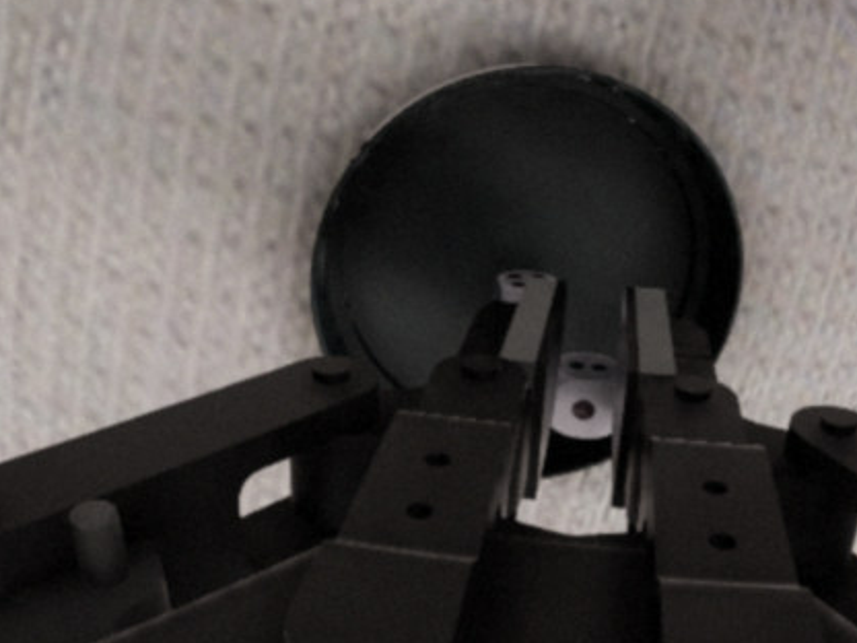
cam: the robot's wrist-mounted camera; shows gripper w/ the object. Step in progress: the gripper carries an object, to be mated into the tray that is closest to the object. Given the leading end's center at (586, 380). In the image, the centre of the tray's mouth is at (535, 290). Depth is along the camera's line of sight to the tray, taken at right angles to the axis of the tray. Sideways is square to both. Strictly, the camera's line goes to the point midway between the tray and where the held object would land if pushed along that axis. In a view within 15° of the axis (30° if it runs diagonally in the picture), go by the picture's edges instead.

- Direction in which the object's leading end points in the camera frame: [0.04, -0.28, 0.96]
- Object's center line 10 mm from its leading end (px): (583, 406)
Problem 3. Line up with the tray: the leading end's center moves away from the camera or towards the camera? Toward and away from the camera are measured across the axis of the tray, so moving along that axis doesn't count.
Towards
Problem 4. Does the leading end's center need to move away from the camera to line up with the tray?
No
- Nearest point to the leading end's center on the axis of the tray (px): (541, 301)
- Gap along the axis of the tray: 5.7 mm
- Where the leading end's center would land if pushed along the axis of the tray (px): (579, 367)
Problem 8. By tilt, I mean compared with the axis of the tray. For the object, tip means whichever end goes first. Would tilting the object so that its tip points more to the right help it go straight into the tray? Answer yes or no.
no
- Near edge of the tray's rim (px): (436, 98)
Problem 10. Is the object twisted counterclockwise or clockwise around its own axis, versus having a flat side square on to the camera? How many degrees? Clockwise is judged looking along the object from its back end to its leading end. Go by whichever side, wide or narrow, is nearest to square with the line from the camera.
0°
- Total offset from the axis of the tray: 18.2 mm
